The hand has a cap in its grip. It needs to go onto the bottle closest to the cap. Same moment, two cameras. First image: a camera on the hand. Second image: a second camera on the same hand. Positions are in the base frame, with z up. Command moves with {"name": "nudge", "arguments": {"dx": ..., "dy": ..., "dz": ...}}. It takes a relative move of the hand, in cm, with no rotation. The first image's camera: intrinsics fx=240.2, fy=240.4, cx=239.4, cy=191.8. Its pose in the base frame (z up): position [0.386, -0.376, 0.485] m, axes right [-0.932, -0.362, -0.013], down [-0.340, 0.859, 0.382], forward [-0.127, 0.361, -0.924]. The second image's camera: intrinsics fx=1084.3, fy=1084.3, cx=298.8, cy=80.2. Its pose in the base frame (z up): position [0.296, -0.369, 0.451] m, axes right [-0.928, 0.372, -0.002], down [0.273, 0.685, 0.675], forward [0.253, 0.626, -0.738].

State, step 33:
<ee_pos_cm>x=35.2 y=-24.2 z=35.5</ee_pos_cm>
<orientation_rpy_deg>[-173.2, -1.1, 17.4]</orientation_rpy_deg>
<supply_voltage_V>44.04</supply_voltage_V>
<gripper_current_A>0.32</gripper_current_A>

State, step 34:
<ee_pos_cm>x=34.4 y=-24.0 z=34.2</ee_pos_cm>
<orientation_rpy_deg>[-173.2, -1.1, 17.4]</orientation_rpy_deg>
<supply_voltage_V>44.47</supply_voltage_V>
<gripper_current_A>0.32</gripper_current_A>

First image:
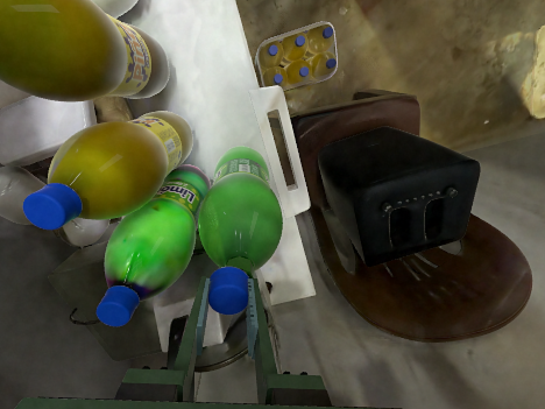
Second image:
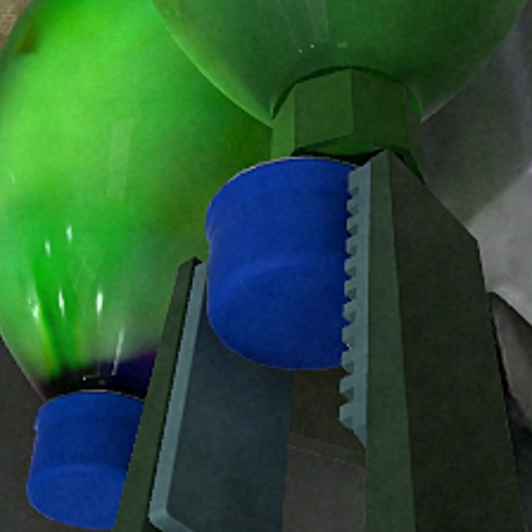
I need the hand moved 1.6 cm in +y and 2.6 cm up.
{"name": "nudge", "arguments": {"dx": 0.0, "dy": 1.6, "dz": 2.6}}

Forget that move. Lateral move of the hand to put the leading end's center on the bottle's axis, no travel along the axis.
{"name": "nudge", "arguments": {"dx": -0.8, "dy": 0.0, "dz": 0.0}}
